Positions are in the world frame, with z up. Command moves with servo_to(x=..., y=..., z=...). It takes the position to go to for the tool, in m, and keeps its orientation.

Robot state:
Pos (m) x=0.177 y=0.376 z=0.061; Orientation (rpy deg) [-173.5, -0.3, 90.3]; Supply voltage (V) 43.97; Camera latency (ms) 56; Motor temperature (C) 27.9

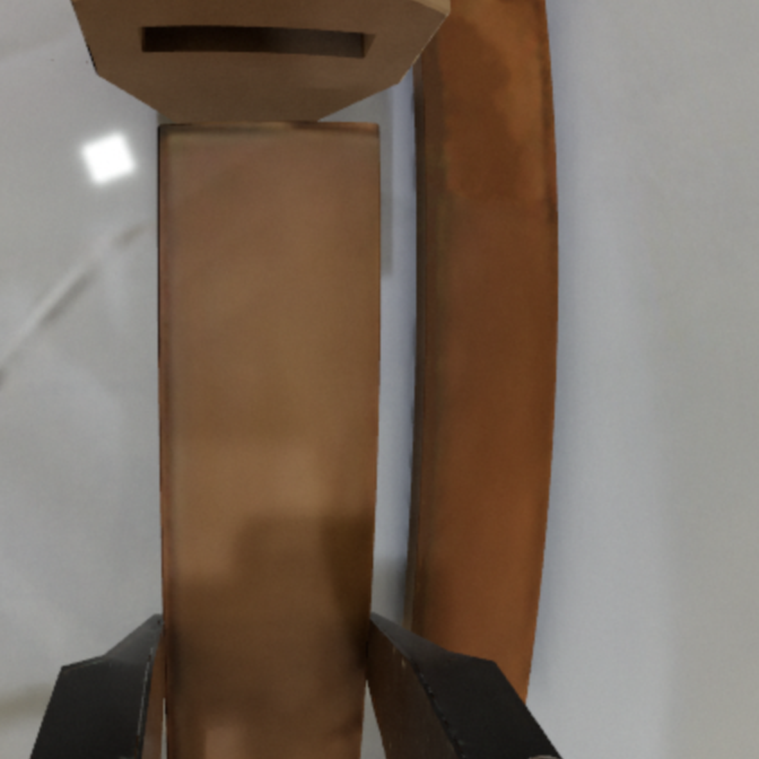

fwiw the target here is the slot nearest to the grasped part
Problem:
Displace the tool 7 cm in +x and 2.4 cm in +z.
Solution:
servo_to(x=0.247, y=0.376, z=0.085)
